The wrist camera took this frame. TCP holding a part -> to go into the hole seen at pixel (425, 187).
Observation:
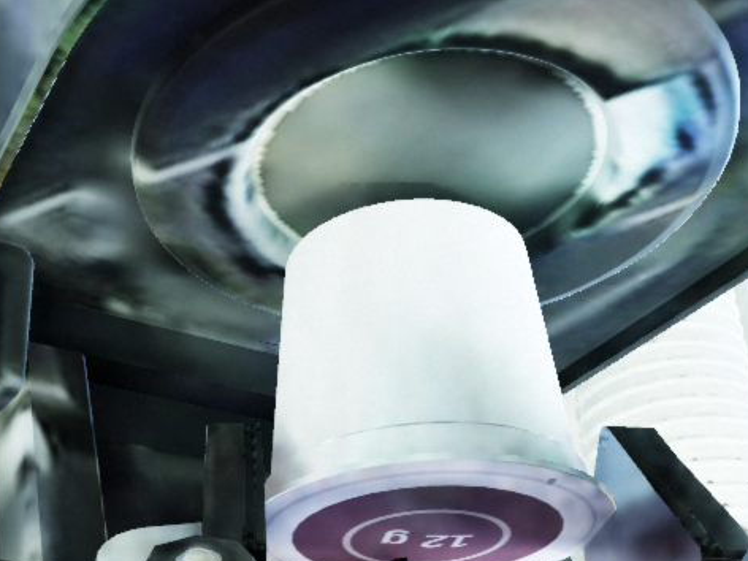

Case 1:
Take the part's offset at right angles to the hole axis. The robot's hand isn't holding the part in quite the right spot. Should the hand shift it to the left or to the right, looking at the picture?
It should shift it to the right.
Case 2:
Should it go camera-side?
Yes.
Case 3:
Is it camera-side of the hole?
No.
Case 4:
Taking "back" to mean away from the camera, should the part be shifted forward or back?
forward
